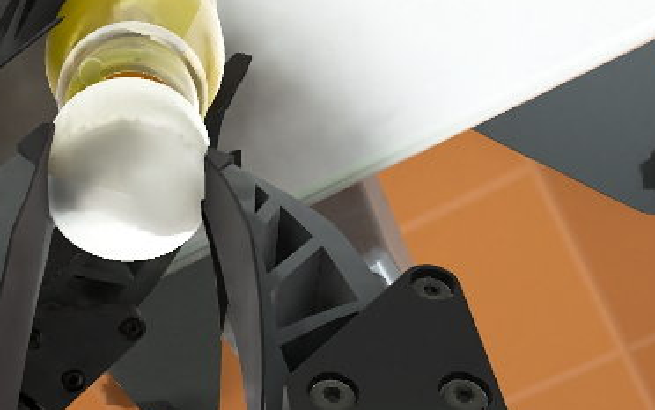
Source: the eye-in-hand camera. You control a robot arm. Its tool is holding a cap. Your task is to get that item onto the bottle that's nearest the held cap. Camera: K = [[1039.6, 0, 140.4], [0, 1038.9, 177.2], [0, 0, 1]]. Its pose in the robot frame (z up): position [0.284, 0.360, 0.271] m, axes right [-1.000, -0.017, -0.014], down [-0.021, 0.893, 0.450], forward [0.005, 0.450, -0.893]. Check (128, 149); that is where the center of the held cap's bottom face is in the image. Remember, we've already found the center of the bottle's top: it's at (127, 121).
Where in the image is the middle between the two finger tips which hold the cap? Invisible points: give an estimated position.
(128, 142)
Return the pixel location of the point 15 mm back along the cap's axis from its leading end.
(128, 189)
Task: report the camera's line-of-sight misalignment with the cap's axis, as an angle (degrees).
29°
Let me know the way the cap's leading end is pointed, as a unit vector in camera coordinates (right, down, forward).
[0.00, -0.50, 0.86]
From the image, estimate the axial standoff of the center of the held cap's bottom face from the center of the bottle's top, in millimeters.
6.9 mm
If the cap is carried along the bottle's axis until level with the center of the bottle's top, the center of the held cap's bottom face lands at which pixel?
(129, 135)
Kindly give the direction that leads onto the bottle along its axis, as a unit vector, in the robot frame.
[0.00, 0.00, -1.00]
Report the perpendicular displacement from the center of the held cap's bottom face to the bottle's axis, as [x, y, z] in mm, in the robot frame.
[0.4, -3.1, 0.0]
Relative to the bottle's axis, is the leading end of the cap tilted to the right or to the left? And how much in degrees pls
Left, 1°
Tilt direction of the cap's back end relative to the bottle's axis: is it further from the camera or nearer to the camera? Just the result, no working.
Further
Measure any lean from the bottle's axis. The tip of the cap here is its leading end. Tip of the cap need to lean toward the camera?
No
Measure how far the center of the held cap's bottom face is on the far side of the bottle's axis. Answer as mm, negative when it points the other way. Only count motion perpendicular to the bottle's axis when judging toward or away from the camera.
+3.0
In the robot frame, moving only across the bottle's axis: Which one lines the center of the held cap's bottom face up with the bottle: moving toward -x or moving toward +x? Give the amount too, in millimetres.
+x, 0.4 mm
